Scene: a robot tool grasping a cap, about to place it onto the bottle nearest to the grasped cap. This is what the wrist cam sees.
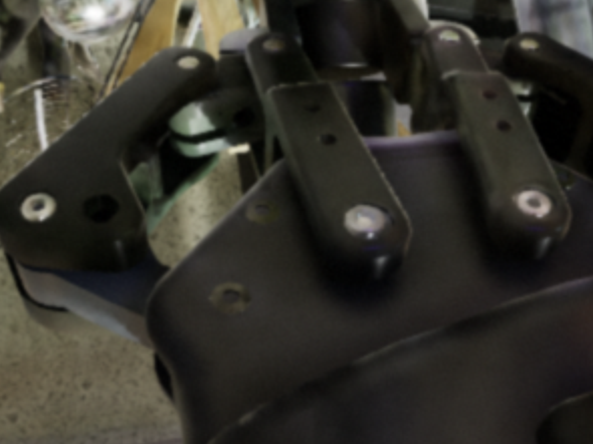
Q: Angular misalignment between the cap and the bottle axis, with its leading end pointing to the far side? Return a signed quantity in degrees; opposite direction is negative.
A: 0
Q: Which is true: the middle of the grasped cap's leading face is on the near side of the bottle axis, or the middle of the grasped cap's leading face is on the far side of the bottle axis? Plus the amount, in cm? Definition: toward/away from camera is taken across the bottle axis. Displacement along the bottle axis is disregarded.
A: Unclear from this view: somewhere between 0.30 cm to the near side and 1.20 cm to the far side. I'd look again from closer, or from another side.
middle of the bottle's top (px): (338, 74)
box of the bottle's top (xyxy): [293, 66, 384, 81]
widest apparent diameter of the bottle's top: 91 px
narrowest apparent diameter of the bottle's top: 14 px
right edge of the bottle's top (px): (384, 70)
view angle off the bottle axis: 81°
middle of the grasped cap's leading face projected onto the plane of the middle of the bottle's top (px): (337, 75)
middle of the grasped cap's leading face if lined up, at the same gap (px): (339, 86)
